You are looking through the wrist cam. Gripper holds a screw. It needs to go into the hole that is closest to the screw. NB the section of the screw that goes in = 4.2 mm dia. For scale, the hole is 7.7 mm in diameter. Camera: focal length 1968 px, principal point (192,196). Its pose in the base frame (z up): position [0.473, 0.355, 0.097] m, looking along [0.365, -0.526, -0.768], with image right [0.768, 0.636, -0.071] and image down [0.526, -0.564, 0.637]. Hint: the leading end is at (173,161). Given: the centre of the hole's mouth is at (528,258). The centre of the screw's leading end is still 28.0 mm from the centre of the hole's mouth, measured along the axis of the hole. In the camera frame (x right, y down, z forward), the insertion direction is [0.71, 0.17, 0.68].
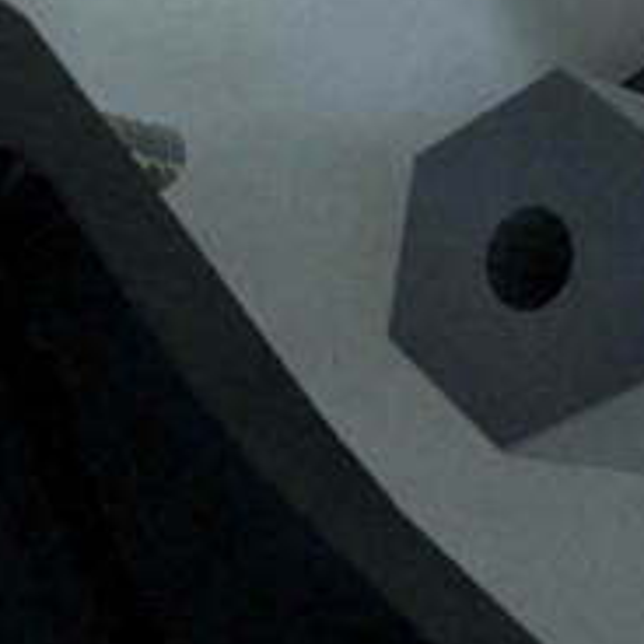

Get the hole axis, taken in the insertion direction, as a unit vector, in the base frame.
[0.88, 0.00, -0.47]
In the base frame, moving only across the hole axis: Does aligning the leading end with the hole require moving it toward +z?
yes
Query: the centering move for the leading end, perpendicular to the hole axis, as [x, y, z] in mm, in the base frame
[2.8, 5.2, 5.3]
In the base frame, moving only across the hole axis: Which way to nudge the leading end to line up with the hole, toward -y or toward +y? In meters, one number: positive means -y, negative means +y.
-0.0052
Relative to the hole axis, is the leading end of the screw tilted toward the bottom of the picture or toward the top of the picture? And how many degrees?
1° up
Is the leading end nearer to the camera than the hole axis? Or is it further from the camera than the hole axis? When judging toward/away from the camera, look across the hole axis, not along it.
further
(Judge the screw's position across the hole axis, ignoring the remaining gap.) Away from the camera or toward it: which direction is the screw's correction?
Toward the camera.
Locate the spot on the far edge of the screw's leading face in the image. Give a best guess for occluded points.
(152,156)
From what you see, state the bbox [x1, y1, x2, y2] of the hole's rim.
[485, 205, 573, 310]
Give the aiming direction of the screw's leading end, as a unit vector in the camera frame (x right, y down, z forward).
[0.71, 0.15, 0.68]
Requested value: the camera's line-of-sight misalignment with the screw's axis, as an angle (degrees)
48
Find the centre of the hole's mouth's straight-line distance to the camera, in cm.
14.2 cm
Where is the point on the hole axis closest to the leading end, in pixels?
(256,190)
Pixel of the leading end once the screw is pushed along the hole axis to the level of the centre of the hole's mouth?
(446,229)
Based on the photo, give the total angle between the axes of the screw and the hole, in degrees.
1
